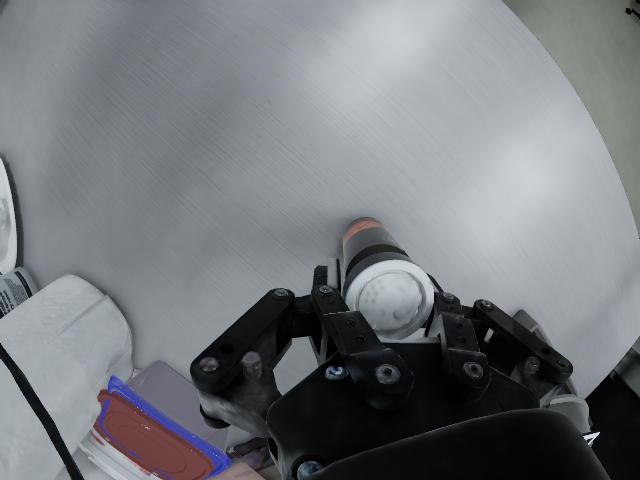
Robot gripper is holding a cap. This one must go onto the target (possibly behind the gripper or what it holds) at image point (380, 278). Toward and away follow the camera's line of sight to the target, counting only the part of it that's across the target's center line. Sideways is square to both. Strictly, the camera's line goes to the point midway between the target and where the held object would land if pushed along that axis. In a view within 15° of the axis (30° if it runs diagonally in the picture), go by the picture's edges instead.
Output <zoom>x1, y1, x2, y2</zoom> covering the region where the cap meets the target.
<zoom>260, 170, 450, 360</zoom>
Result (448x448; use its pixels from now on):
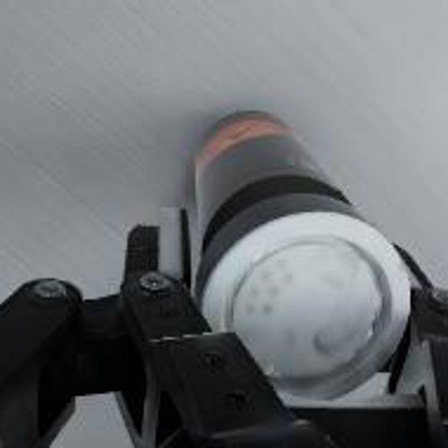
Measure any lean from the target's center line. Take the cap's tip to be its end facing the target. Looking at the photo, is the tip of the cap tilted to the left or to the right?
To the left.
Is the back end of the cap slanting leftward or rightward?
It slants rightward.
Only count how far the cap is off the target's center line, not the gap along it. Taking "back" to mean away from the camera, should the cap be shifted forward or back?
back
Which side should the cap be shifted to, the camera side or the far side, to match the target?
The far side, 5 mm.
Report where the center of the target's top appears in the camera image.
(284, 255)
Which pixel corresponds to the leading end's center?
(294, 289)
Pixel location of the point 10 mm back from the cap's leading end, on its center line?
(304, 311)
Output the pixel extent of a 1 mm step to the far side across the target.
3.8
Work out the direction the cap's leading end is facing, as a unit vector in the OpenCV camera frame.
[0.01, -0.24, 0.97]
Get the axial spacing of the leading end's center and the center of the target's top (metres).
0.027
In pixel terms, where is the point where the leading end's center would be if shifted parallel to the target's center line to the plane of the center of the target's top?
(277, 239)
